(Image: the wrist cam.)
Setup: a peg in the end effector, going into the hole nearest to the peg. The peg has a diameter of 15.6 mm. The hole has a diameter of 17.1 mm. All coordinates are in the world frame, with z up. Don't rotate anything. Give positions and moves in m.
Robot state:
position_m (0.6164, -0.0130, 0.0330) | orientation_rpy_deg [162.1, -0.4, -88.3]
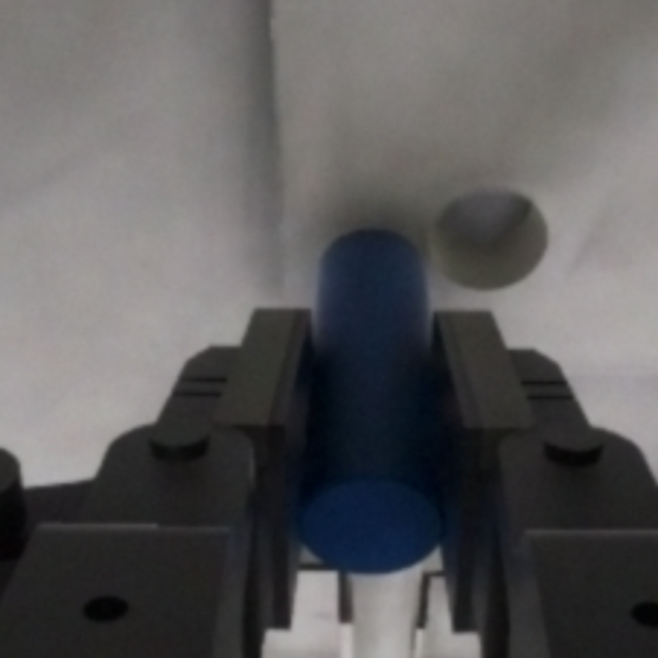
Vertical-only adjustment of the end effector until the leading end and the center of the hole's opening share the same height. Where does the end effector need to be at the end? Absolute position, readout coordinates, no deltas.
(0.6164, -0.0130, 0.0289)

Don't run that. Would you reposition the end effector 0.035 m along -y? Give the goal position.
(0.6164, -0.0480, 0.0330)
